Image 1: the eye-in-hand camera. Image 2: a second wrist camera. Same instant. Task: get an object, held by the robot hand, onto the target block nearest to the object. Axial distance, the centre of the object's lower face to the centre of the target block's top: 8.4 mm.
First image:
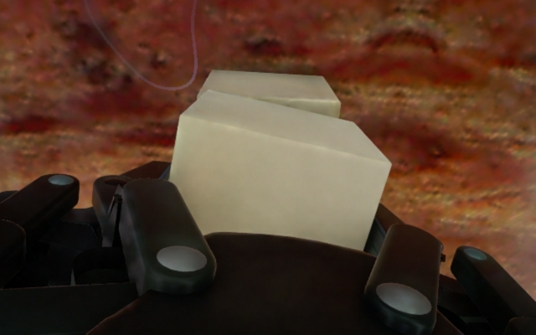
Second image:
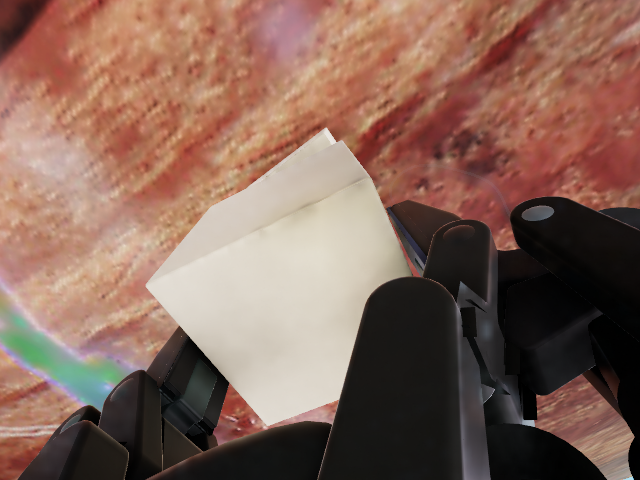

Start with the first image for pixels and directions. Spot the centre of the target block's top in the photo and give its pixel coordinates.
[265, 166]

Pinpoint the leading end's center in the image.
[265, 174]

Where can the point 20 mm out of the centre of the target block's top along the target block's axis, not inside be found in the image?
[265, 184]

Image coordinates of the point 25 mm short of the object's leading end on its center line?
[265, 195]

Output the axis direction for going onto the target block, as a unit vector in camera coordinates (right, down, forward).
[-0.01, -0.37, 0.93]

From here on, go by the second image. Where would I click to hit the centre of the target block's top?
[309, 228]

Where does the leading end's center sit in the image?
[307, 235]

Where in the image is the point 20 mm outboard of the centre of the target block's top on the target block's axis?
[306, 245]

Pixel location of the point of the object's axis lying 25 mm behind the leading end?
[307, 263]

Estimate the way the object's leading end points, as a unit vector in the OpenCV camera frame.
[-0.03, -0.42, 0.91]

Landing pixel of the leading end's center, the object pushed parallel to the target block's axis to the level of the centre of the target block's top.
[309, 228]

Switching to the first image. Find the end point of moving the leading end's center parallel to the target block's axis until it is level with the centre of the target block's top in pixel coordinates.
[265, 166]

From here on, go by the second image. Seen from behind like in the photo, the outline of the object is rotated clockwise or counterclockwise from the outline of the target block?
clockwise

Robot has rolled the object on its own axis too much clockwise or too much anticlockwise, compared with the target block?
clockwise

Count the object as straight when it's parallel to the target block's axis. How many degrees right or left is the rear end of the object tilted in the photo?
4° right.

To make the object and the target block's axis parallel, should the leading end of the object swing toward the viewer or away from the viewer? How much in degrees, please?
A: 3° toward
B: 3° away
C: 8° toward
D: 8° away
B

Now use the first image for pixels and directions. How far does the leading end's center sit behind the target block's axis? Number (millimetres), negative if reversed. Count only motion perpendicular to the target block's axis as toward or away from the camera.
+0.2

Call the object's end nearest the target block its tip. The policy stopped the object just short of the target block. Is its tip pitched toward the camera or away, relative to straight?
Its tip is pitched away from the camera.

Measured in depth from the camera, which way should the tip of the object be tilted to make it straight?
Toward the camera
